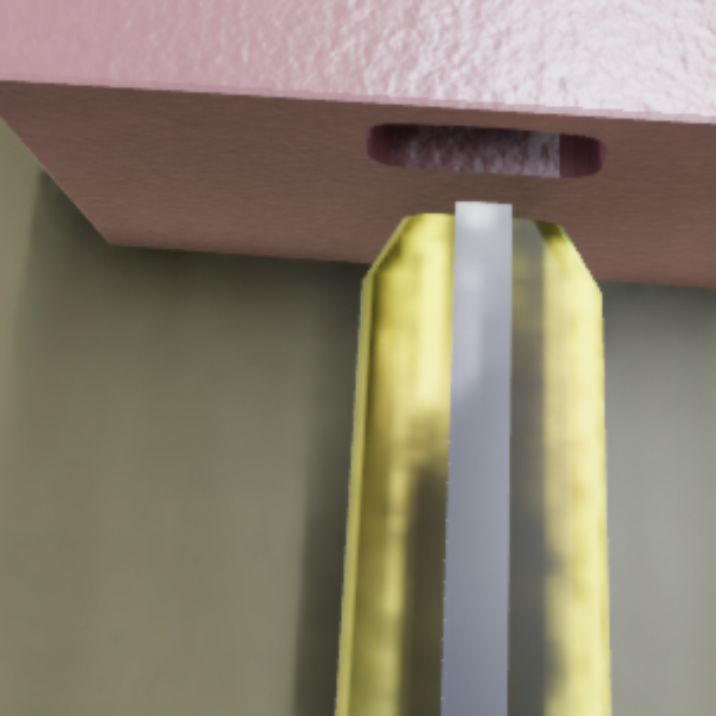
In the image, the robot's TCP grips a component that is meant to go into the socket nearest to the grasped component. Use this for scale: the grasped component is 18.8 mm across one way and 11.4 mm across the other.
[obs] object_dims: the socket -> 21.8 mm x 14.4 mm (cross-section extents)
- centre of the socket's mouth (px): [484, 151]
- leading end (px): [481, 222]
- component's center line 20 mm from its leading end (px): [476, 490]
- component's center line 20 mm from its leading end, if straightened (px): [472, 490]
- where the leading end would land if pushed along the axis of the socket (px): [485, 116]

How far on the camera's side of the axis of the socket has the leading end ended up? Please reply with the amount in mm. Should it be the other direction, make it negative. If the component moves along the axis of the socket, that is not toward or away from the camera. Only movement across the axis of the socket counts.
+10.2

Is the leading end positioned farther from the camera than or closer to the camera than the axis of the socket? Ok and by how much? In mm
10.2 mm closer

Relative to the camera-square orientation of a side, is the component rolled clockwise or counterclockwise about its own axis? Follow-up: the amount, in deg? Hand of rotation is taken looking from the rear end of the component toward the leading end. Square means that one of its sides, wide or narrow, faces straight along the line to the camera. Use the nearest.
2 degrees clockwise

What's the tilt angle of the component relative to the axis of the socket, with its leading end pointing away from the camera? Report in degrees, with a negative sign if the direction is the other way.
+1

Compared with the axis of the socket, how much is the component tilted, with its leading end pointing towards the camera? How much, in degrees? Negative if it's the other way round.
-1

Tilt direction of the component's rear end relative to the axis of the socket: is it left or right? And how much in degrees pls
1 degree right
